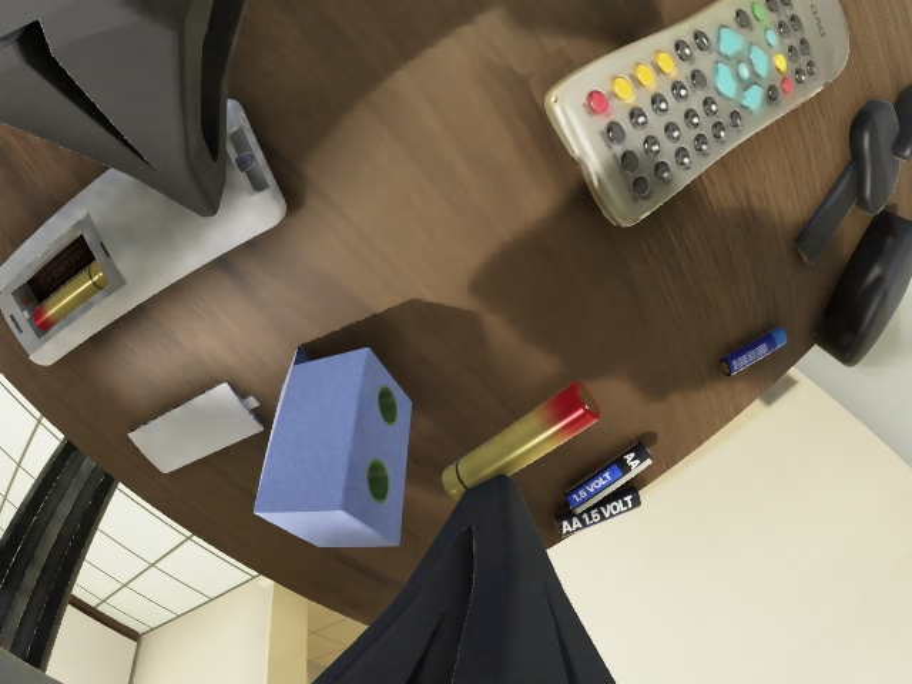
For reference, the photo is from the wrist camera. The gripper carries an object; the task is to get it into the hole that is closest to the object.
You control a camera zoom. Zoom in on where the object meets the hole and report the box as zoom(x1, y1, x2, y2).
zoom(340, 380, 600, 640)
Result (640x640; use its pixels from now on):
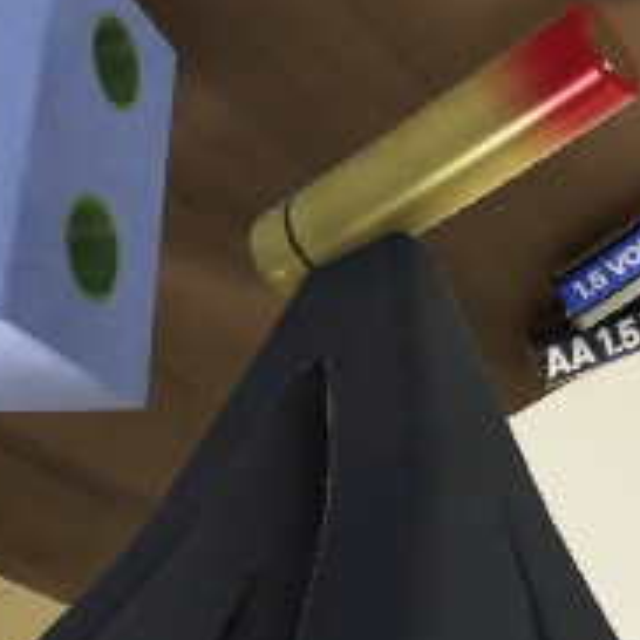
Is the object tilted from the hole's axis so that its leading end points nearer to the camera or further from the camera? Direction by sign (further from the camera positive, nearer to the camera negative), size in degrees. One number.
21
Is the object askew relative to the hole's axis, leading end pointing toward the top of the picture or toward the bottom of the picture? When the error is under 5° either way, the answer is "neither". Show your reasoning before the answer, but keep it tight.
Leading end at (278, 260)
30 mm back along its center line: (491, 127)
If it were straight, that would be at (553, 219)
The difference has a component of 99.1 px toward the top of the picture
At about 10.01 px/mm, that's 99.1 / 10.01 = 9.9 mm
Its rear end leans asin(9.9 / 30) = 19° that way, so its leading end points toward the bottom of the picture
Final answer: Down
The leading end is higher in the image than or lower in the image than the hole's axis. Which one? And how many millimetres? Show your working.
Leading end at (278, 260), hole at (93, 248)
Gap along the axis ≈ 22.0 mm
Pushed straight in, it lands at (101, 279)
Its miss has a component of 31.6 px toward the bottom of the picture
Scale that way ≈ 8.5 px/mm
Offset = 31.6 / 8.5 = 3.7 mm
Final answer: 3.7 mm lower
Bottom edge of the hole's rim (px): (99, 297)
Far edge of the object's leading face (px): (305, 251)
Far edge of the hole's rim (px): (116, 246)
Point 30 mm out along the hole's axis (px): (341, 217)
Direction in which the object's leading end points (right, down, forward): [-0.68, 0.59, 0.45]
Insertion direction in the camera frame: [-0.94, 0.22, 0.27]
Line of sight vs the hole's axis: 61°
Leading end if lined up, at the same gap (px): (271, 227)
